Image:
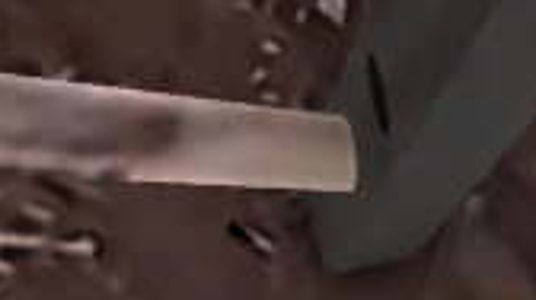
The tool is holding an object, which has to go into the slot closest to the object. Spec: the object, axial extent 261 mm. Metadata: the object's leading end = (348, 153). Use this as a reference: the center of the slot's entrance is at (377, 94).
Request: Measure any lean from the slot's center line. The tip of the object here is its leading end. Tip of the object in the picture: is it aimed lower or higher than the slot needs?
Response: lower
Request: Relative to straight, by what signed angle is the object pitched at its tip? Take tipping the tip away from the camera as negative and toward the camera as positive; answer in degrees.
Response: -14°
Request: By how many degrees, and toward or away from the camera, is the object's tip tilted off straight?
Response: 14 degrees, away from the camera.
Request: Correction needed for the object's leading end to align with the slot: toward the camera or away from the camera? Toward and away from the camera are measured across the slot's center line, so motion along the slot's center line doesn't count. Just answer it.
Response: away
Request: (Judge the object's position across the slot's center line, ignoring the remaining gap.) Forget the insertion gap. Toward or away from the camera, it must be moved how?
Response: Away from the camera
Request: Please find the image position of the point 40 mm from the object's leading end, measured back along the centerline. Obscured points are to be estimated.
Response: (101, 131)
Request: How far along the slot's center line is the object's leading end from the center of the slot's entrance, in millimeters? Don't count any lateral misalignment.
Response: 9 mm
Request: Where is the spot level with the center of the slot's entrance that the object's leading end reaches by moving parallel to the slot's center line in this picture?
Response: (395, 147)
